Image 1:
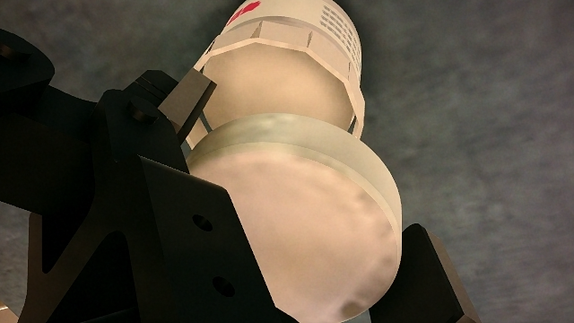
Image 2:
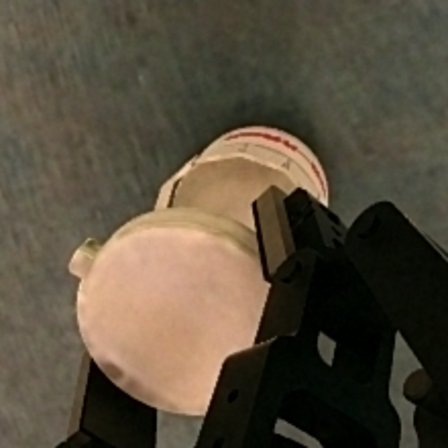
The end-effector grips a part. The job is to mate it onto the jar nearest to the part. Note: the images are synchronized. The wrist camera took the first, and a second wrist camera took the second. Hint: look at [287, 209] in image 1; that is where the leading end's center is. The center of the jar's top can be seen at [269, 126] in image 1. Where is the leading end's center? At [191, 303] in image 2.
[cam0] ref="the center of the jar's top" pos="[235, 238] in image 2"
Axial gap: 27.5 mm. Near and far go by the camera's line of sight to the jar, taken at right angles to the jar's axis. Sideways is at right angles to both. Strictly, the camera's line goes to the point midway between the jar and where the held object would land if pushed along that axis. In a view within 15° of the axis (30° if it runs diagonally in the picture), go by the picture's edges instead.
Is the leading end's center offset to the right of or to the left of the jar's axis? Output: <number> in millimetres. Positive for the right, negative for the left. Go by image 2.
-2.4
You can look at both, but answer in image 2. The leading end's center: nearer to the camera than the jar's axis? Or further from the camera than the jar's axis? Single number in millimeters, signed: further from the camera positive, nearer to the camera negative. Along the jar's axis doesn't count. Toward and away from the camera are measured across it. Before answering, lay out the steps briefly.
Image 2: leading end at [191, 303], jar at [235, 238]
Image 1: leading end at [287, 209], jar at [269, 126]
Let g be the gap along the axis, d the offset away from image 2's camera, and s the offset to the right in image 2
s ≈ -2.4 mm
In image 2 it looks 20.2 mm out along the axis: 0.4 g + 0.92 d + 0.01 s = 20.2
In image 1 it looks 17.3 mm out along the axis: 0.56 g - 0.01 d - 0.83 s = 17.3
Solving: g = 27.5 mm, d = 10.0 mm
Answer: 10.0
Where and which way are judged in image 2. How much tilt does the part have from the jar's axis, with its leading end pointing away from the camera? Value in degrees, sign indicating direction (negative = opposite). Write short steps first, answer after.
If it were straight, the part would be seen about 30° from end-on
It's seen about 28° from end-on
Its tail end leans 30 - 28 = 2° nearer to the camera, so its leading end points further from the camera
Answer: 2
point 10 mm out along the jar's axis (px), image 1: [262, 147]
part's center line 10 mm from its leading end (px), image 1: [280, 238]
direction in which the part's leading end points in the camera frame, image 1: [0.17, -0.56, 0.81]
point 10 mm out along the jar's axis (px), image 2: [229, 251]
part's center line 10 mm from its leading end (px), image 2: [183, 320]
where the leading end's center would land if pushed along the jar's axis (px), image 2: [213, 262]
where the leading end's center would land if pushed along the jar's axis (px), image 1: [301, 144]
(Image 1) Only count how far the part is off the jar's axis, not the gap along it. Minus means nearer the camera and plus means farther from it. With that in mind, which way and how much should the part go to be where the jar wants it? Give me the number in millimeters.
-2.9 mm
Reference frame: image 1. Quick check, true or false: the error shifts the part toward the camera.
False
